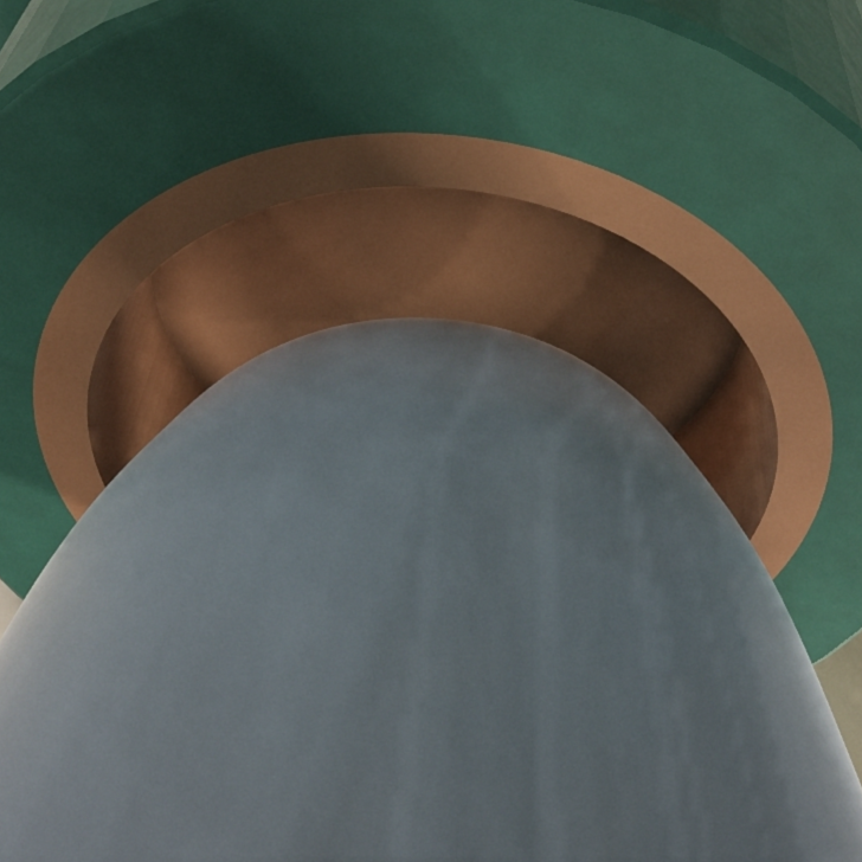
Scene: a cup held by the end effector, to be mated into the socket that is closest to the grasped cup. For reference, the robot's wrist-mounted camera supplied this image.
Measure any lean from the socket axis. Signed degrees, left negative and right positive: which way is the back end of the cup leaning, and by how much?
+1.6°
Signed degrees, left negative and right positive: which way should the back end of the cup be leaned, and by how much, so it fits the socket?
-1.6°
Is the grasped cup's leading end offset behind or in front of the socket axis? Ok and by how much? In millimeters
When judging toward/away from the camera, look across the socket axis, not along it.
1.0 mm behind
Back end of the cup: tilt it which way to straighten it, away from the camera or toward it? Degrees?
Away from the camera, 3.7°
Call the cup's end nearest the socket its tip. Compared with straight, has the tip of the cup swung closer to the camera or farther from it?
farther
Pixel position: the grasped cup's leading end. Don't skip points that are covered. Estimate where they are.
x=426, y=520
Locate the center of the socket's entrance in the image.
x=431, y=470
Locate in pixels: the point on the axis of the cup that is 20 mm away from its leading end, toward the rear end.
x=414, y=699
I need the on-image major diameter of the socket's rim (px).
693
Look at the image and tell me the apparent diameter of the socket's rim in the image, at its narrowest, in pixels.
478
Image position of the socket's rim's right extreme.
x=767, y=504
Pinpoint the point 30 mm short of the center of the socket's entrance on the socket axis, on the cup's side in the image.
x=402, y=752
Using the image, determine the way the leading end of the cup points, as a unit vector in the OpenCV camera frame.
[0.01, -0.65, 0.76]
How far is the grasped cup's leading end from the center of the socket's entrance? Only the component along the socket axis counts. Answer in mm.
5.4 mm
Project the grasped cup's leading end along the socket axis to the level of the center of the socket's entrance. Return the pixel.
x=430, y=476
